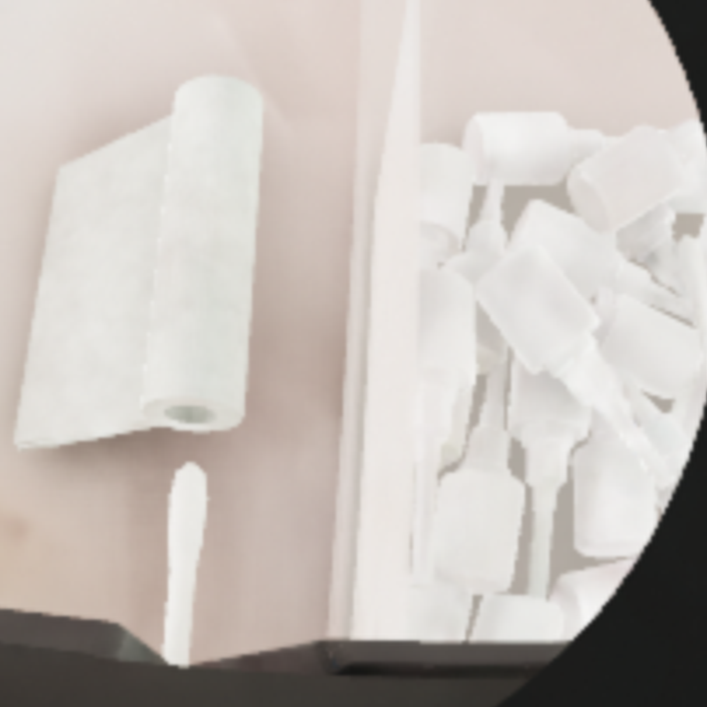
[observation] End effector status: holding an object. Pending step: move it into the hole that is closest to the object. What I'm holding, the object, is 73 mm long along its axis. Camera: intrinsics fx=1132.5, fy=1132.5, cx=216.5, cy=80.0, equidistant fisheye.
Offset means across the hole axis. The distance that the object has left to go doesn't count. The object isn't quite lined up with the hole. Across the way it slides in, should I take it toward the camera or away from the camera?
away
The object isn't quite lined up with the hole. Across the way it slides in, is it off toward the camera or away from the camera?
toward
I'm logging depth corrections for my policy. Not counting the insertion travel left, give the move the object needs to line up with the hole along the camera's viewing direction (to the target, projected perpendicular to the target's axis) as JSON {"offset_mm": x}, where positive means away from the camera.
{"offset_mm": 4.8}
